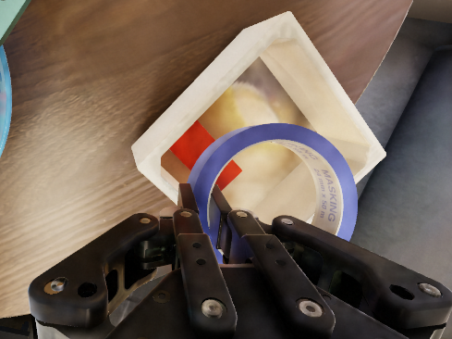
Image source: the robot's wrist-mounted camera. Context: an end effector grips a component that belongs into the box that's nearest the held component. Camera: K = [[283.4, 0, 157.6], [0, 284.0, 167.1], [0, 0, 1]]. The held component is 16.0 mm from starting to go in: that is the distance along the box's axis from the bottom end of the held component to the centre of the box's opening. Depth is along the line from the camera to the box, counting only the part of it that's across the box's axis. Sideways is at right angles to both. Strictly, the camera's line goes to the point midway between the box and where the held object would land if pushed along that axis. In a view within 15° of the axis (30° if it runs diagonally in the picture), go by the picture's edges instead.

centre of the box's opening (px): (270, 161)
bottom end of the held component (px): (258, 201)
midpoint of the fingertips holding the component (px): (196, 198)
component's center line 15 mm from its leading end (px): (269, 206)
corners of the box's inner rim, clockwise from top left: (287, 26), (377, 155), (257, 266), (149, 167)
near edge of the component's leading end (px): (194, 164)
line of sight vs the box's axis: 34°
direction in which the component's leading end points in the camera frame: [-0.08, -0.09, 0.99]
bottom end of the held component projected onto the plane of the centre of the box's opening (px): (247, 192)
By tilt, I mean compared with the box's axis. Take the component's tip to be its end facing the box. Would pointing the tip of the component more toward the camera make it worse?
No
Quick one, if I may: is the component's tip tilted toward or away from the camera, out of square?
Away
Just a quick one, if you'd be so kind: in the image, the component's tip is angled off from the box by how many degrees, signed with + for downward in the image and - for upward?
+7°
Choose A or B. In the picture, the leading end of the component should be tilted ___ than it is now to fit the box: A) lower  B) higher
B
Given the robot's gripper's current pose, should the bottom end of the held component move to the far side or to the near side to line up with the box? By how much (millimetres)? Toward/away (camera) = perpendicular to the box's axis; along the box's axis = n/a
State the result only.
1 mm to the far side
